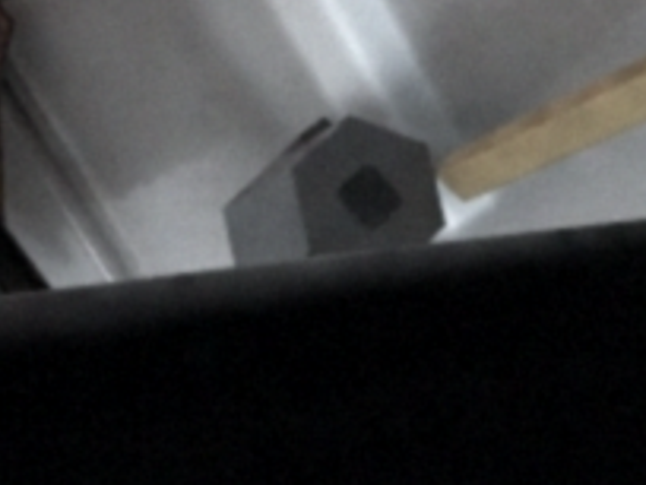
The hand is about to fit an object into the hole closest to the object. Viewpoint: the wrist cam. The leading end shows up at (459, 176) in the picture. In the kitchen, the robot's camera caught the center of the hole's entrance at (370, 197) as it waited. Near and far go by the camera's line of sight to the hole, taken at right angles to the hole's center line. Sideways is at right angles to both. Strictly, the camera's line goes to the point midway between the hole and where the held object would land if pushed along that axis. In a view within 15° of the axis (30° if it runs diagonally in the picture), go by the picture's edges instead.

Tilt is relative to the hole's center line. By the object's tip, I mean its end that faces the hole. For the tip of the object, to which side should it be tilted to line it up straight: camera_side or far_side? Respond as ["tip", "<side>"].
["tip", "far_side"]
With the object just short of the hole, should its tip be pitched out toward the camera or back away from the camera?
Back away from the camera
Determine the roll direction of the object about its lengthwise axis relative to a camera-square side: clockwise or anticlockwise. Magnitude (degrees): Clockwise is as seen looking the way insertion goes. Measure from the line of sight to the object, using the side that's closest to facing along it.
anticlockwise, 25°
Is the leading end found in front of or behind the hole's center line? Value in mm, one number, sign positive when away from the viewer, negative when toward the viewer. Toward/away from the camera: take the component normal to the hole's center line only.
9
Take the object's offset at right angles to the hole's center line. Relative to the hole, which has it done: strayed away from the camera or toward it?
away
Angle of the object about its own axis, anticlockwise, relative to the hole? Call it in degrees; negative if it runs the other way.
9
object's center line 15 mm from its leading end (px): (536, 140)
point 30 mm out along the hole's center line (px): (482, 142)
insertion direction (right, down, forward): [-0.45, 0.19, 0.87]
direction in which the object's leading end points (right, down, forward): [-0.57, 0.25, 0.78]
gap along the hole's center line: 2 mm
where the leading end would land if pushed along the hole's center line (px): (453, 179)
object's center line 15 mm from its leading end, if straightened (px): (517, 150)
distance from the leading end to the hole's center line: 9 mm
